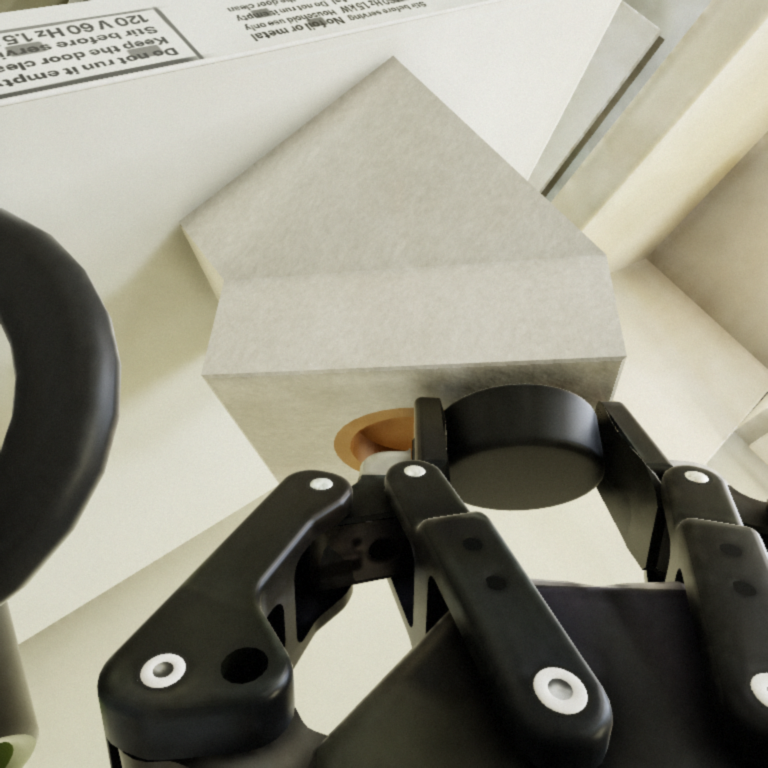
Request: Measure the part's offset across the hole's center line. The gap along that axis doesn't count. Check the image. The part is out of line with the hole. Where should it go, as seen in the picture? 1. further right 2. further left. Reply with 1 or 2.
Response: 2
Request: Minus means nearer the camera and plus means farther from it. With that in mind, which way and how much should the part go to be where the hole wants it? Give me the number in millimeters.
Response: +25.4 mm
